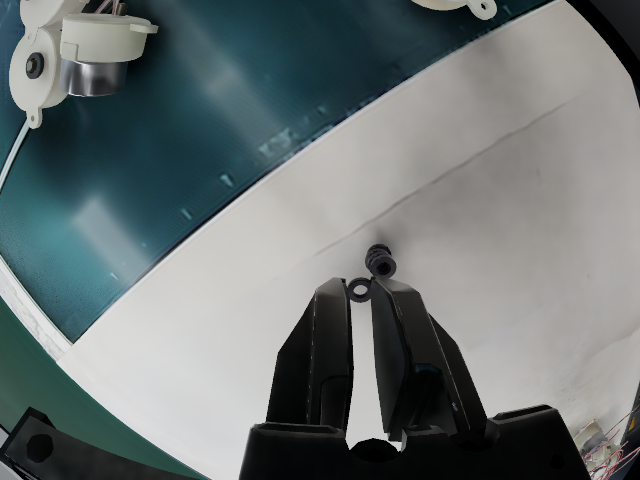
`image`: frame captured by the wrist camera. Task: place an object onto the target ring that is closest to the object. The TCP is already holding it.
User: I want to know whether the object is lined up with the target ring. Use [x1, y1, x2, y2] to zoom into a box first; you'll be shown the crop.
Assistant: [280, 230, 410, 360]
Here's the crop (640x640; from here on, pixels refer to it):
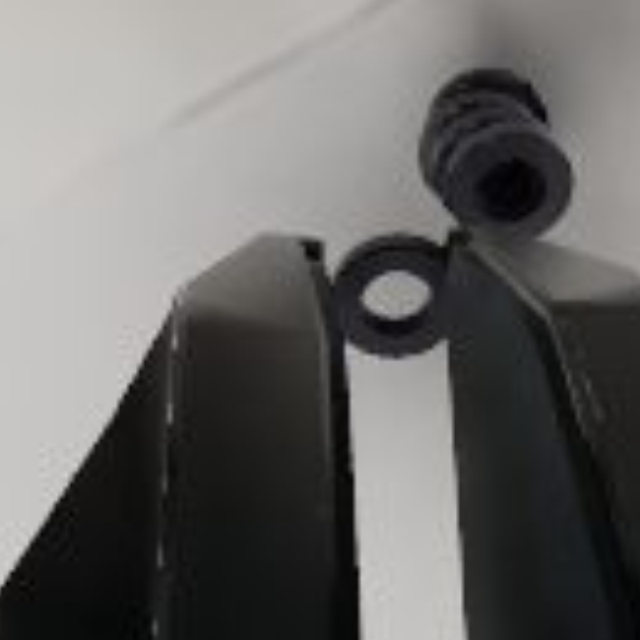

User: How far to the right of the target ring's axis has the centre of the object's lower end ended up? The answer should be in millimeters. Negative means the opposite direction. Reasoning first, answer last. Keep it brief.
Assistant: Leading end at (395, 288), target ring at (511, 191)
Gap along the axis ≈ 5.4 mm
Pushed straight on, it lands at (389, 248)
Its miss has a component of 131.0 px to the left
Scale that way ≈ 13.67 px/mm
Offset = 131.0 / 13.67 = 9.6 mm
Answer: -9.6

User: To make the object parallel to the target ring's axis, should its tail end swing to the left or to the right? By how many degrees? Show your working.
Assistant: Leading end at (395, 288)
10 mm back along its center line: (405, 369)
If it were straight, that would be at (407, 371)
The difference has a component of 1.7 px to the left
At about 15.32 px/mm, that's 1.7 / 15.32 = 0.1 mm
Its tail end leans asin(0.1 / 10) = 1° that way, so its leading end points to the right
Answer: right, 1 degree

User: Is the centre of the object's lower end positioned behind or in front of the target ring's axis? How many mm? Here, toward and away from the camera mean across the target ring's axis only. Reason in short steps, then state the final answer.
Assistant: Leading end at (395, 288), target ring at (511, 191)
Gap along the axis ≈ 5.4 mm
Pushed straight on, it lands at (389, 248)
Its miss has a component of 29.2 px away from the viewer
Scale that way ≈ 11.65 px/mm
Offset = 29.2 / 11.65 = 2.5 mm
Answer: behind, 2.5 mm

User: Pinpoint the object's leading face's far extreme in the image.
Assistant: (408, 342)

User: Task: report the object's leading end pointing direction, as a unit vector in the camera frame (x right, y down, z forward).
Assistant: [0.04, -0.40, 0.92]
